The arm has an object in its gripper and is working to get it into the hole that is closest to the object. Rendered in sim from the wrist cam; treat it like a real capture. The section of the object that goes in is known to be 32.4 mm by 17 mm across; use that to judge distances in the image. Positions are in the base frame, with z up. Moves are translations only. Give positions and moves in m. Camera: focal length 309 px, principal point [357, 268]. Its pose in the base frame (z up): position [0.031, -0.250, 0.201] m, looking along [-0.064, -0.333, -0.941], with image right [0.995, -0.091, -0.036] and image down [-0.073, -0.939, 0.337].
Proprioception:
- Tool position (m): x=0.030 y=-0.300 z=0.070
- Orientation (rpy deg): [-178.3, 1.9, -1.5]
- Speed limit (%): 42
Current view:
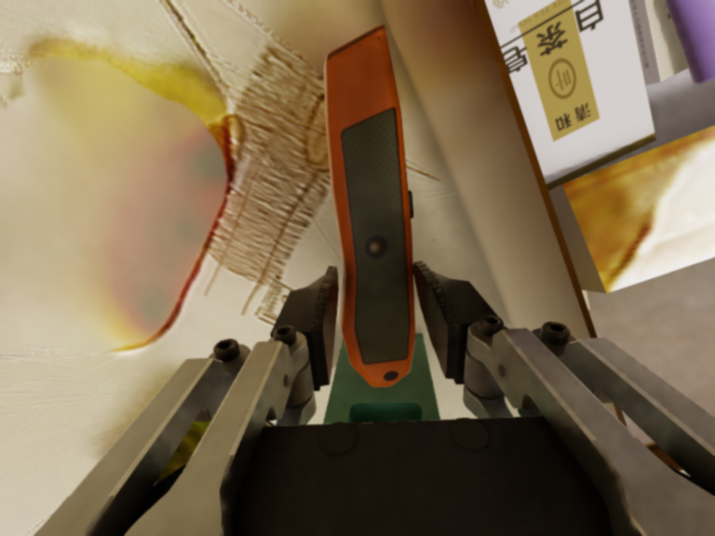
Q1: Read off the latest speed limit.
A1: 42%
